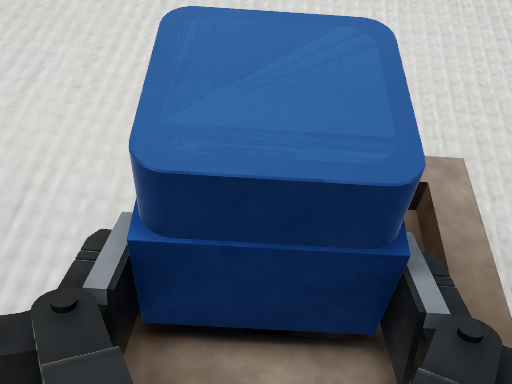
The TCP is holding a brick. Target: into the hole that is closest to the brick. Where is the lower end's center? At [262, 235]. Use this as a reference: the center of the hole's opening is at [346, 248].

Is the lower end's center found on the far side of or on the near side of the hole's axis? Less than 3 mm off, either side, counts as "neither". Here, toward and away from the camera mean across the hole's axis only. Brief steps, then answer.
Lower end at [262, 235], hole at [346, 248]
Gap along the axis ≈ 7.9 mm
Pushed straight in, it lands at [260, 250]
Its miss has a component of 20.4 px to the near side
Scale that way ≈ 2.52 px/mm
Offset = 20.4 / 2.52 = 8.1 mm
Answer: near side
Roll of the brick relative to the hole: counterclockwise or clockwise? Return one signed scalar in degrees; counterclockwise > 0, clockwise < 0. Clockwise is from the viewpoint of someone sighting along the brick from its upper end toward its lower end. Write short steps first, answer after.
Across its lower end, its midline runs from [159, 229] to [364, 241]
Matched to the hole, that would run from [159, 229] to [364, 242]
So it's rolled about 0°
Answer: 0
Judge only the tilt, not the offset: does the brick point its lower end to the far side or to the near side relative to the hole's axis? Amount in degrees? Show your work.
Lower end at [262, 235]
50 mm back along its center line: [275, 109]
If it were straight, that would be at [275, 109]
The difference has a component of 0.5 px to the near side
At about 2.73 px/mm, that's 0.5 / 2.73 = 0.2 mm
Its upper end leans asin(0.2 / 50) = 0° that way
Answer: 0 degrees
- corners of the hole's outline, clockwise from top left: [251, 170], [428, 182], [466, 346], [242, 333]
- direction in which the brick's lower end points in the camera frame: [-0.06, 0.66, 0.75]
